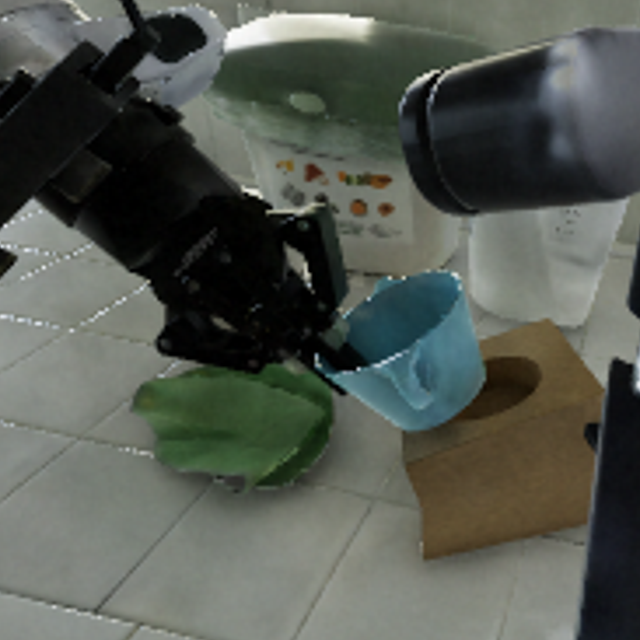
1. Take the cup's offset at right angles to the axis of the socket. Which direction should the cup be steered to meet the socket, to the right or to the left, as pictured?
It should be steered to the right.
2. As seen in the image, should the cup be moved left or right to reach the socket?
Right
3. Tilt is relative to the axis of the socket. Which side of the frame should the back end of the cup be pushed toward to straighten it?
Right
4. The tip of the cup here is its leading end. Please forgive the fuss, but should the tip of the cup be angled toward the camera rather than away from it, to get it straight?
Yes
